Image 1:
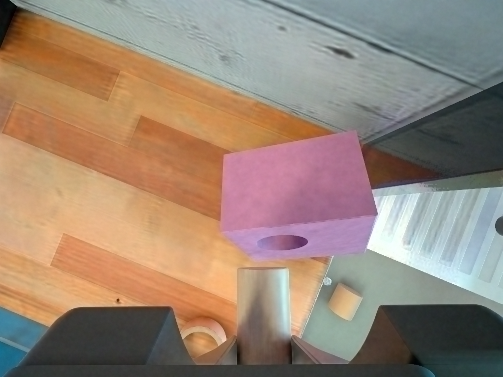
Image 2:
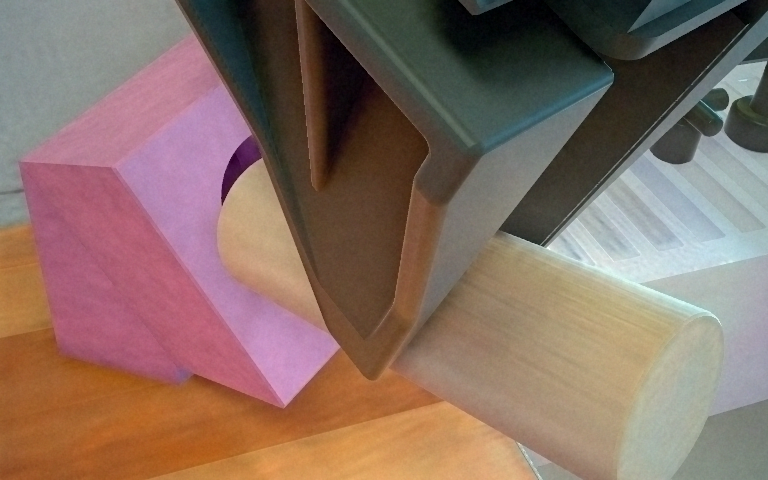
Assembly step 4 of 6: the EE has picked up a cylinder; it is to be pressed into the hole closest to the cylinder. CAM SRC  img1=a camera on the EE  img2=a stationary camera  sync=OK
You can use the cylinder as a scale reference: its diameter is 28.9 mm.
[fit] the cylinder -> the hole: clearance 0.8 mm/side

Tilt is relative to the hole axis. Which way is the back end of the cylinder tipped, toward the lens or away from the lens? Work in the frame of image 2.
Away from the lens
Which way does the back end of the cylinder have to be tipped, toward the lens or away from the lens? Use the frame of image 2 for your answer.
Toward the lens
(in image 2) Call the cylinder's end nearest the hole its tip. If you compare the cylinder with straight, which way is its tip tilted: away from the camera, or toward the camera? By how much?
Toward the camera, 7 degrees
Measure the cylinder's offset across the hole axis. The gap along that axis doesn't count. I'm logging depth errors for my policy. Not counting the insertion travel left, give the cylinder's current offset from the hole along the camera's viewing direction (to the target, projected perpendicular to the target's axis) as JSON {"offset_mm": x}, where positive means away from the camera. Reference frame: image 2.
{"offset_mm": -10.6}
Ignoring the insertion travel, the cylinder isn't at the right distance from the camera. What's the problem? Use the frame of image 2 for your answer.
It's too close to the camera.
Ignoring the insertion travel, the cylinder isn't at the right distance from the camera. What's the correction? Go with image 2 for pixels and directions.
Move it farther from the camera.
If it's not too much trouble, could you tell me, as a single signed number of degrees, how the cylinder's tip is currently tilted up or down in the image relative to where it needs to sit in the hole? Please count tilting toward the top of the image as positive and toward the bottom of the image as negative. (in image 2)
+13°
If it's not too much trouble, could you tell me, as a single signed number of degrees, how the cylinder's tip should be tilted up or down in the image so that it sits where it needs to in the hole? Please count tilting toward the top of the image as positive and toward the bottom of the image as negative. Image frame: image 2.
-13°
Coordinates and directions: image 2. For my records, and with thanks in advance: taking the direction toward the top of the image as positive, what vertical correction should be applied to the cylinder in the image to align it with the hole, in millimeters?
+5.3 mm
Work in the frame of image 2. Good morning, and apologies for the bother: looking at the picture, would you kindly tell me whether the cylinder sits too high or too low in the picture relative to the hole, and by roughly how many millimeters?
Too low, by 5.3 mm
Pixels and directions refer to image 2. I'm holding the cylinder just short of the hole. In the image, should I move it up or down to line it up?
up
